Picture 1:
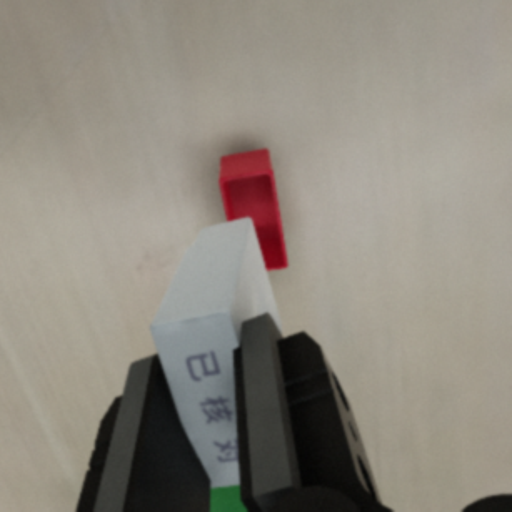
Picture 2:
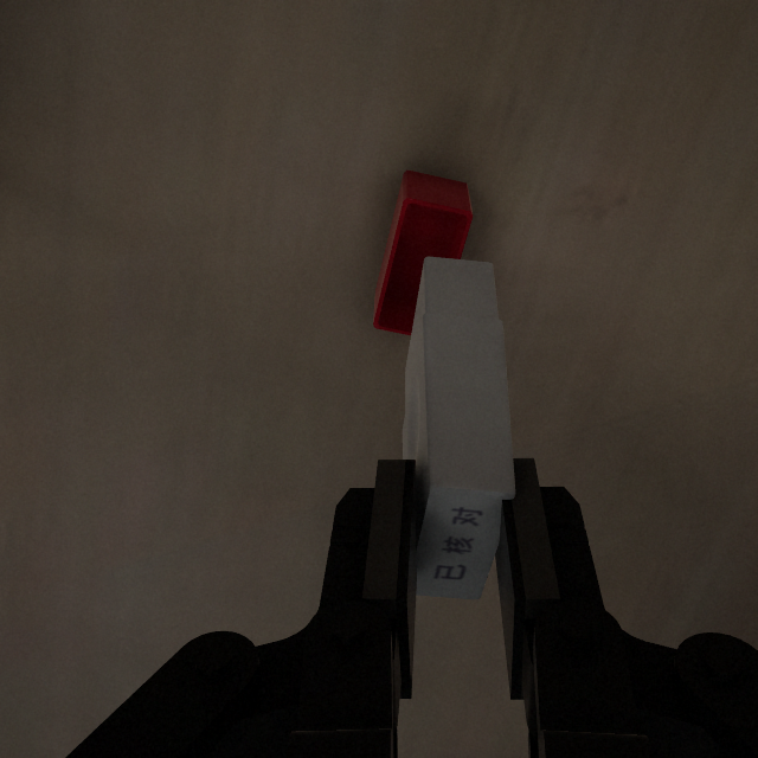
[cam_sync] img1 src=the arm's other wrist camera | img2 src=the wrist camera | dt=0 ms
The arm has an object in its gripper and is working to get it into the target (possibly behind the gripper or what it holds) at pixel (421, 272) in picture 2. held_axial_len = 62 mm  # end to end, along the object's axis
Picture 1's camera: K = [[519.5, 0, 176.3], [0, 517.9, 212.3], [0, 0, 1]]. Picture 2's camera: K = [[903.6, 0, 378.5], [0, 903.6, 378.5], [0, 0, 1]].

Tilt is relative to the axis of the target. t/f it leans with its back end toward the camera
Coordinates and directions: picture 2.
false
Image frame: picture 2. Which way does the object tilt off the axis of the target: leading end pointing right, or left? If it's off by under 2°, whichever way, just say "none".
none
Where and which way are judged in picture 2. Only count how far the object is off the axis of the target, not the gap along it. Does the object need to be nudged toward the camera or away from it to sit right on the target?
Away from it
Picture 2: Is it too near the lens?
Yes
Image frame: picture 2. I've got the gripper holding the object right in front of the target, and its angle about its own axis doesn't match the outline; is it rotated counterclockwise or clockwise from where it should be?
It's rotated 6° counterclockwise from where it should be.
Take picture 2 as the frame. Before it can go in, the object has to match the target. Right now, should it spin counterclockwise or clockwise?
clockwise
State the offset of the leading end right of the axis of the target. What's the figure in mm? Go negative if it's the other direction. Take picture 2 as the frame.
5.5
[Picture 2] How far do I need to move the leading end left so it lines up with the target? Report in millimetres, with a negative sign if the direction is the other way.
5.5
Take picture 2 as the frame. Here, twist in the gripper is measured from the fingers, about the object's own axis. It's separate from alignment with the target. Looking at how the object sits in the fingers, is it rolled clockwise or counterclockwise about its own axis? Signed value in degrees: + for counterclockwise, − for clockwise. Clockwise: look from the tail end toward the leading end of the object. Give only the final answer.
-9
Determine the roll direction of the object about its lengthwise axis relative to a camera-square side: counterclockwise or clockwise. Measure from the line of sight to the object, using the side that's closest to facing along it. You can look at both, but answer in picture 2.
Clockwise
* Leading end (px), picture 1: (241, 278)
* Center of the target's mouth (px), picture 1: (254, 225)
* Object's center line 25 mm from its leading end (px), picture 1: (234, 314)
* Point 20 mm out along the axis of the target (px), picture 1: (256, 255)
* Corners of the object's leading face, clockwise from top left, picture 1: (200, 228), (251, 216), (282, 327), (232, 336)
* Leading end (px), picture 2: (446, 319)
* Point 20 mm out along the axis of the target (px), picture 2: (422, 308)
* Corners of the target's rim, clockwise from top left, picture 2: (407, 201), (469, 215), (434, 337), (376, 325)
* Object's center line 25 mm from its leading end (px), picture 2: (450, 399)
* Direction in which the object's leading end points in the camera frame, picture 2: [0.03, -0.70, 0.71]
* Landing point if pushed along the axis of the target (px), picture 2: (442, 268)
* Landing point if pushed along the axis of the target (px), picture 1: (240, 233)
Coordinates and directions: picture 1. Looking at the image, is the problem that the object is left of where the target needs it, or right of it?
It's left of it.
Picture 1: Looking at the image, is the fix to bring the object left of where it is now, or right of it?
The fix is to bring it right.
